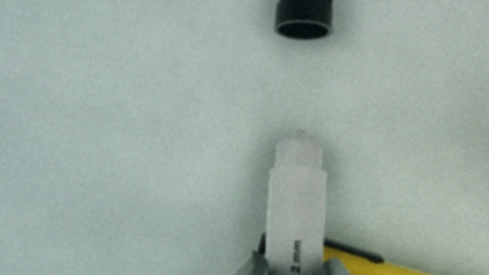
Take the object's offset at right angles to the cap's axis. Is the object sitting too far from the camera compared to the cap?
Yes
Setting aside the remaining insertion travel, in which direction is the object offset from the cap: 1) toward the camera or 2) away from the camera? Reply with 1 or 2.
2
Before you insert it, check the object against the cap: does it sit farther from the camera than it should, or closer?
Farther
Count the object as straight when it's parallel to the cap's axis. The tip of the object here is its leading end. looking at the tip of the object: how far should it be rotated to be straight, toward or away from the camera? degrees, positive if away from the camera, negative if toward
-13°
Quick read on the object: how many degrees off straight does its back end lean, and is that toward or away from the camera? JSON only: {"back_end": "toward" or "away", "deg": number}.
{"back_end": "toward", "deg": 13}
